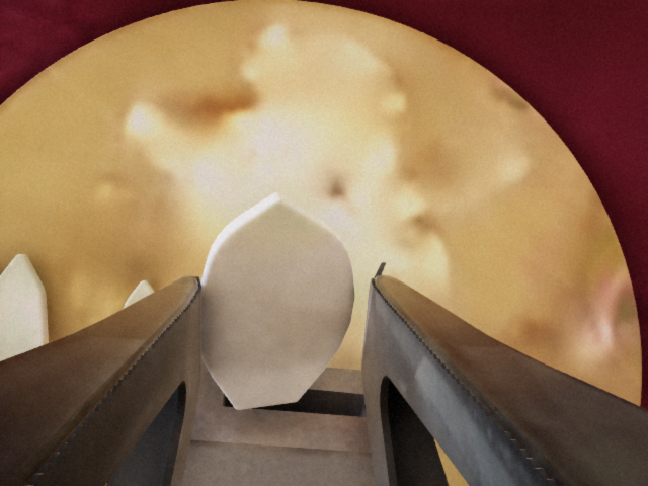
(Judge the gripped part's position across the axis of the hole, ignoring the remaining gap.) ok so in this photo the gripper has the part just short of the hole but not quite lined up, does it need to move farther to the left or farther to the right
farther to the right
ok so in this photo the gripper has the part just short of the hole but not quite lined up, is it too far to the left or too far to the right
too far to the left
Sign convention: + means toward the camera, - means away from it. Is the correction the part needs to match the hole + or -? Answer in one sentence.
The correction is -.
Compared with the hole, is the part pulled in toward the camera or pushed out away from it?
Pulled in
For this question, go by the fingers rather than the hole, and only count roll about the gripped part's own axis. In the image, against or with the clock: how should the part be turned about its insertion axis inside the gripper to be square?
with the clock
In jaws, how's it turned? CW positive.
-10°
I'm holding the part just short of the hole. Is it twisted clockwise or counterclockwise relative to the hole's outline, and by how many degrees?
Counterclockwise, 10 degrees.
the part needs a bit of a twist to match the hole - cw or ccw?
cw
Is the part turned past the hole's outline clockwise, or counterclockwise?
counterclockwise
